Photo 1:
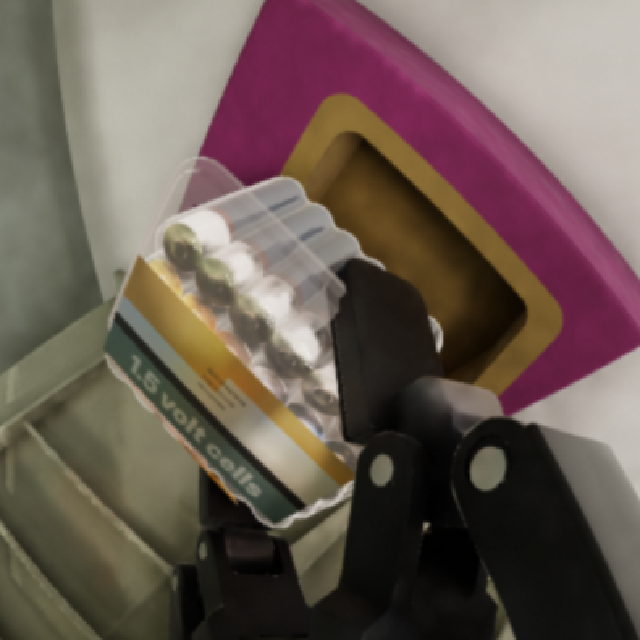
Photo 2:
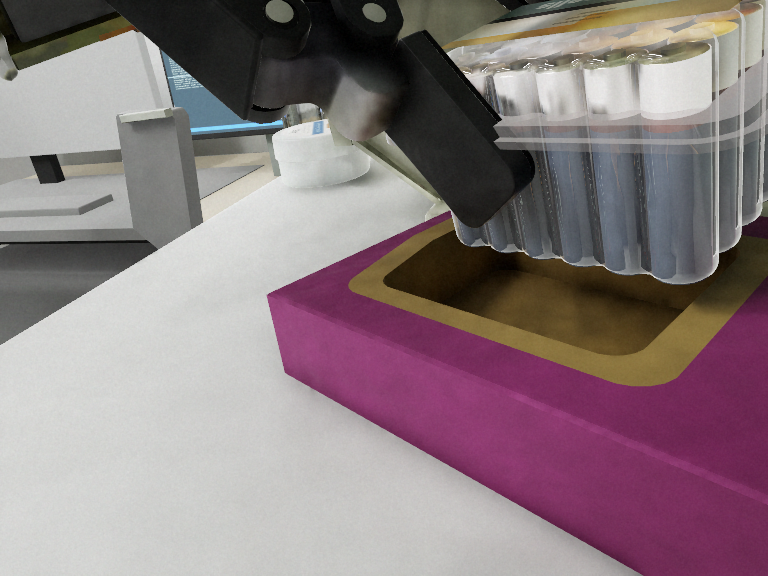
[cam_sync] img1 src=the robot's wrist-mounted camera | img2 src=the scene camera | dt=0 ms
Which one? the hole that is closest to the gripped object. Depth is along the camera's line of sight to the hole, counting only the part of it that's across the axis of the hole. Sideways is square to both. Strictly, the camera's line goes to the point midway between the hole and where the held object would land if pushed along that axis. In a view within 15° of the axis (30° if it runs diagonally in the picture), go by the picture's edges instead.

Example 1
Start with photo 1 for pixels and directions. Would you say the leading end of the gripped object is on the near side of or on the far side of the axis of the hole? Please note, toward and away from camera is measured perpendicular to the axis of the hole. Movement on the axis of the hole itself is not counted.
Far side
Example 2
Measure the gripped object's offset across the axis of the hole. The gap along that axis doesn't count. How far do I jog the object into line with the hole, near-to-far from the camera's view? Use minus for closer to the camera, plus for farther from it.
-15.7 mm
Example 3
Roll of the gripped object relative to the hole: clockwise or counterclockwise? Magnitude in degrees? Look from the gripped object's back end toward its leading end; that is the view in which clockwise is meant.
Clockwise, 1°
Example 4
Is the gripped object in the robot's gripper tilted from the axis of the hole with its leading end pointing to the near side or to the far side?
Far side
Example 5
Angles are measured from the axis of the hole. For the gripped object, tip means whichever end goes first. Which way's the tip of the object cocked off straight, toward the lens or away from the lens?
Away
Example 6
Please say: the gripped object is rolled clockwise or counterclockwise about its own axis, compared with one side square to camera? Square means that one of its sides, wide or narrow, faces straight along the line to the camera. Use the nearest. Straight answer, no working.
Counterclockwise
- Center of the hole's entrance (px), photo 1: (383, 291)
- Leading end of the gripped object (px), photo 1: (315, 318)
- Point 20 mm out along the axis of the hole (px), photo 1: (343, 329)
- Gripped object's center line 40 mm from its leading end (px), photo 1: (231, 398)
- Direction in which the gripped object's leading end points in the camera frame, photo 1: [0.43, -0.48, 0.76]
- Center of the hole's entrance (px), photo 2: (544, 262)
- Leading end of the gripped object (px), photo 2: (606, 206)
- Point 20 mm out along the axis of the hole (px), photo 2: (543, 182)
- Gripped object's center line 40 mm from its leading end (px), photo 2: (588, 33)
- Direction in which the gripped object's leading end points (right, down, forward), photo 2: [0.28, 0.83, 0.49]
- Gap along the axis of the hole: 10.7 mm
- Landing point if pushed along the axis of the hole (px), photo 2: (605, 247)
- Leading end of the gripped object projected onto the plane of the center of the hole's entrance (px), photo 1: (336, 300)
